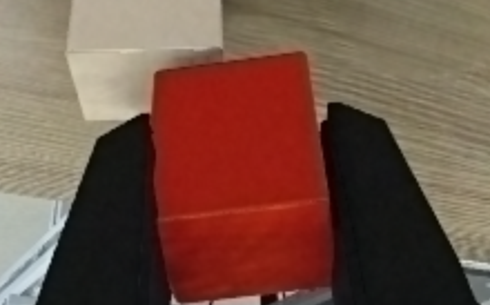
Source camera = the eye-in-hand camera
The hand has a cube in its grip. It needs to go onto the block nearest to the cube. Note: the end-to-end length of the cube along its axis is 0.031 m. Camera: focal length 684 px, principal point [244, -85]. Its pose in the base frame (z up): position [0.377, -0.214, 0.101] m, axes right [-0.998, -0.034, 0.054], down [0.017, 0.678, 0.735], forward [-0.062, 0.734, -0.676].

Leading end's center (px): [239, 106]
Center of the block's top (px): [149, 87]
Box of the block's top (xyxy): [63, 48, 224, 122]
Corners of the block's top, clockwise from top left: [63, 53], [224, 48], [223, 117], [84, 122]
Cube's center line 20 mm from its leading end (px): [244, 198]
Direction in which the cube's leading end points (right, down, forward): [-0.04, -0.60, 0.80]
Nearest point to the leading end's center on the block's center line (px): [148, 111]
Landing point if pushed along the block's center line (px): [238, 82]
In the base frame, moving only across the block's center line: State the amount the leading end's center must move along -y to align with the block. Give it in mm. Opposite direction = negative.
-1.0
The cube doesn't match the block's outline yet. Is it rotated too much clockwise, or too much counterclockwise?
It's rotated too much counterclockwise.
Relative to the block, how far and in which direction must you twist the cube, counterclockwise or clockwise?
Twist it 10° clockwise.
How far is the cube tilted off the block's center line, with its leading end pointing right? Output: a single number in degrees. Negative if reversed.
1
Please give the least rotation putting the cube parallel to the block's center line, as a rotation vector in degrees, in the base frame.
[-11, -1, 0]
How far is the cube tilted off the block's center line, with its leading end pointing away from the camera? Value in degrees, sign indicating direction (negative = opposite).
11
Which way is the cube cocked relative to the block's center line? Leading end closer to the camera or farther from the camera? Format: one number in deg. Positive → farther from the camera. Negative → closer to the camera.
11
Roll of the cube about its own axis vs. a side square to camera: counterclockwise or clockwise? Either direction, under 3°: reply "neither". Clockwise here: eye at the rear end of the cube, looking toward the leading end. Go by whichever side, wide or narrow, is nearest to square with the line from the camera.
Counterclockwise
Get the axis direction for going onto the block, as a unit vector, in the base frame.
[0.00, 0.00, -1.00]
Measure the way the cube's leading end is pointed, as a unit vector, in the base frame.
[-0.01, 0.18, -0.98]
